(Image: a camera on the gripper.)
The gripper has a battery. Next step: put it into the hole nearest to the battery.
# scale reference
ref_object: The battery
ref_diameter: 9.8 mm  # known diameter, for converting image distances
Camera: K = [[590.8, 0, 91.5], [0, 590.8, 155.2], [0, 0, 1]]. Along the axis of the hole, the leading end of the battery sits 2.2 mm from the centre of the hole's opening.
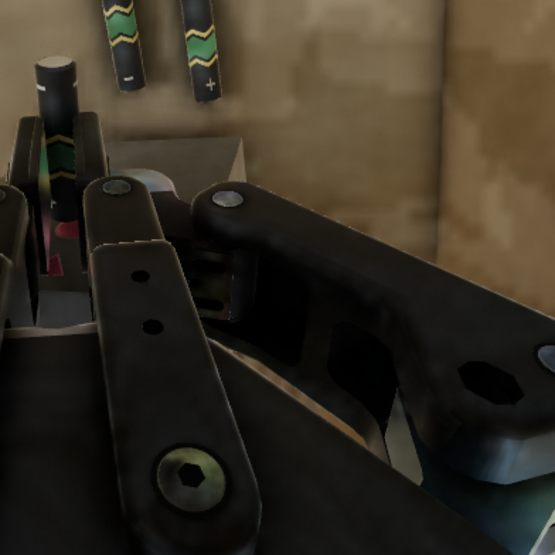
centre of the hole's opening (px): [77, 226]
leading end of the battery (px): [67, 217]
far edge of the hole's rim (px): [75, 217]
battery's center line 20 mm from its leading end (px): [62, 151]
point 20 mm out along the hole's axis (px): [62, 157]
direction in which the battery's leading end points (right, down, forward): [0.05, 0.88, 0.47]
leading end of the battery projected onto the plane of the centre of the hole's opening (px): [69, 225]
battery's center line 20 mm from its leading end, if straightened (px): [52, 148]
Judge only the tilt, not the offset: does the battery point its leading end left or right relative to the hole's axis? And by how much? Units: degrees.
7° left
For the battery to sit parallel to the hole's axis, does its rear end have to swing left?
yes
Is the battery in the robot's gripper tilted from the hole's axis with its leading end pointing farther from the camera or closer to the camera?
farther
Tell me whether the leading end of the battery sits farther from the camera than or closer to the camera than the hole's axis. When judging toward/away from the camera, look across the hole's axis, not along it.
farther
